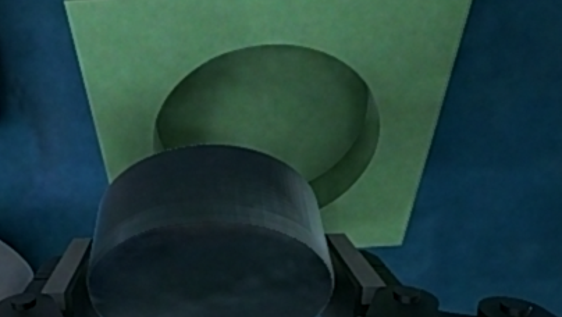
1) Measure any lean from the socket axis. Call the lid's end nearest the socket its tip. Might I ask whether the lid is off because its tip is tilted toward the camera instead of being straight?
Yes

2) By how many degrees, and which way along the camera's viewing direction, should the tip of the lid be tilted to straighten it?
4° away from the camera

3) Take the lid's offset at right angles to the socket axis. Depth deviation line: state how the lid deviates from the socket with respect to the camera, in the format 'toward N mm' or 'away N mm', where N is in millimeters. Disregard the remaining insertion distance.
away 6.5 mm

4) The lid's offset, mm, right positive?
-18.4 mm

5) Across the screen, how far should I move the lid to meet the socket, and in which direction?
18.4 mm to the right
